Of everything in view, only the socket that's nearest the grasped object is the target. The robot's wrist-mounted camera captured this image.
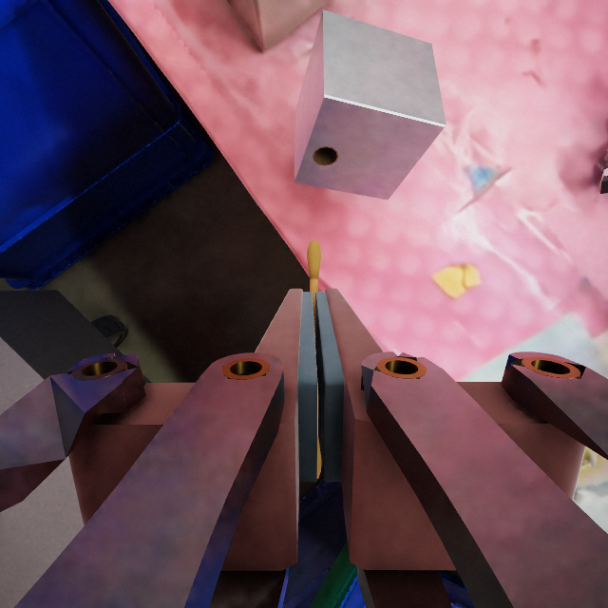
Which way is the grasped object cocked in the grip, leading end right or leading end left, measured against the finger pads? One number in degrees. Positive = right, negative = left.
0

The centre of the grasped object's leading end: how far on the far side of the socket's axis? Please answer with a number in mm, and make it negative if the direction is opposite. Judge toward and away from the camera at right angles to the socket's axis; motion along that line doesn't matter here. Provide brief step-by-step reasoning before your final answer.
Leading end at (314, 240), socket at (325, 156)
Gap along the axis ≈ 33.8 mm
Pushed straight in, it lands at (314, 162)
Its miss has a component of 5.5 px away from the camera
Scale that way ≈ 2.0 px/mm
Offset = 5.5 / 2.0 = 2.8 mm
Answer: 2.8

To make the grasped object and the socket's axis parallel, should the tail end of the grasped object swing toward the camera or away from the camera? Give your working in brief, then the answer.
If it were straight, the grasped object would be seen about 59° from end-on
It's seen about 73° from end-on
Its tail end leans 73 - 59 = 14° away from the camera, so its leading end points toward the camera
Answer: Toward

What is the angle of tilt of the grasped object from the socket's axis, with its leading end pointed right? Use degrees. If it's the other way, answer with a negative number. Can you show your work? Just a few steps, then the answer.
Leading end at (314, 240)
20 mm back along its center line: (314, 298)
If it were straight, that would be at (314, 295)
The difference has a component of 0.4 px left
At about 3.05 px/mm, that's 0.4 / 3.05 = 0.1 mm
Its tail end leans asin(0.1 / 20) = 0° that way
Answer: 0

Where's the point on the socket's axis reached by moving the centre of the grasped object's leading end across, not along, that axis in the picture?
(326, 236)
